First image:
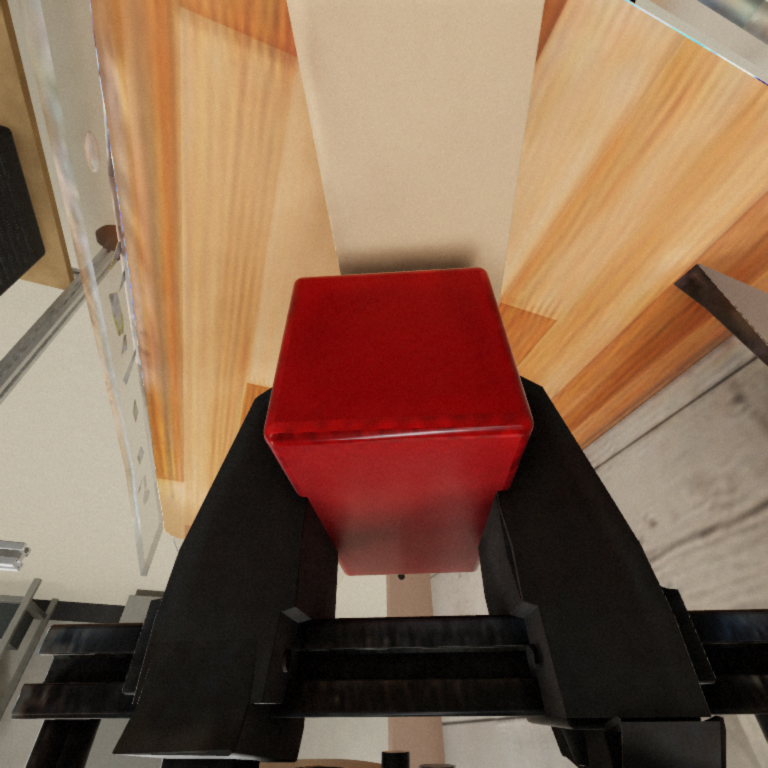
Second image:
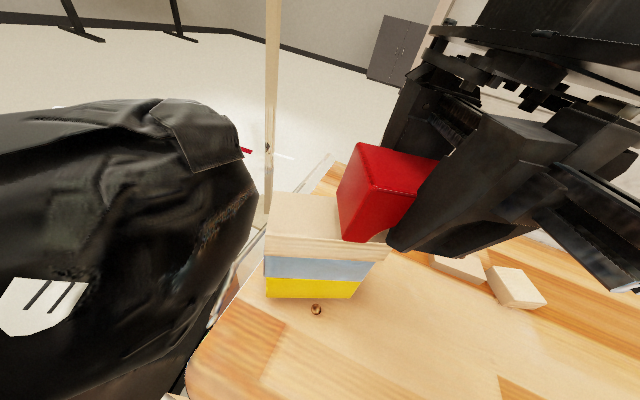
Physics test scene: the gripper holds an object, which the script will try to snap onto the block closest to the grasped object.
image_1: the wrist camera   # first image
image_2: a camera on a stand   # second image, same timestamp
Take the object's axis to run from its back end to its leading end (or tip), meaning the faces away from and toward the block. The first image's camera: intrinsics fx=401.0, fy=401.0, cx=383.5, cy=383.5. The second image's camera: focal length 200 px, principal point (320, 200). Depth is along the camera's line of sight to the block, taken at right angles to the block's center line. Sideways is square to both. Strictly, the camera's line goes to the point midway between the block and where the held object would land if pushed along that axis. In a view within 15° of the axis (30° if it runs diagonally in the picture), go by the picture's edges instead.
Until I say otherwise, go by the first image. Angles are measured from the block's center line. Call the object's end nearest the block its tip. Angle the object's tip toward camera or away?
away
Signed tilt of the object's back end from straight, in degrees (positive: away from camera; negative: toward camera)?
+3°
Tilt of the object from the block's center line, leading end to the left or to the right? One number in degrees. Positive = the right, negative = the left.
0
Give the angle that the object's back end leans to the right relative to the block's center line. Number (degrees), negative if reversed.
0
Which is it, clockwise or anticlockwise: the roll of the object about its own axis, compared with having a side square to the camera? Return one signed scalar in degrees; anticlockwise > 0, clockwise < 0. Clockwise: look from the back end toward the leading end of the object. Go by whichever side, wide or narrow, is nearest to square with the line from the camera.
2
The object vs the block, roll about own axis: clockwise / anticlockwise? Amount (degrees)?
clockwise, 1°
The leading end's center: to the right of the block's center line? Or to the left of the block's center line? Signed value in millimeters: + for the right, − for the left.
-6.3
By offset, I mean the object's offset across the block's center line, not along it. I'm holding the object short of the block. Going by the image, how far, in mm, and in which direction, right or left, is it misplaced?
6.3 mm, left
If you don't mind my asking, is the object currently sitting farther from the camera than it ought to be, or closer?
farther
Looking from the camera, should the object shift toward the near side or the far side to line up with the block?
Near side
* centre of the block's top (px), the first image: (421, 237)
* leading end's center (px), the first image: (398, 389)
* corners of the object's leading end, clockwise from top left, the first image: (292, 273), (487, 259), (459, 456), (349, 460)
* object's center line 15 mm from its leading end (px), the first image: (401, 451)
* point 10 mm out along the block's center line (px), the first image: (426, 271)
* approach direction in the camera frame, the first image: [-0.01, -0.74, 0.67]
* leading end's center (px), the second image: (397, 223)
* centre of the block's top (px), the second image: (331, 215)
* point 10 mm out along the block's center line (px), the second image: (336, 201)
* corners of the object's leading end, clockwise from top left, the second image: (334, 192), (436, 210), (466, 257), (340, 242)
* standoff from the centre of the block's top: 5.1 mm
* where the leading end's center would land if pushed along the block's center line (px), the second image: (392, 230)
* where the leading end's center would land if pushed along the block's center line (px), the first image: (398, 372)
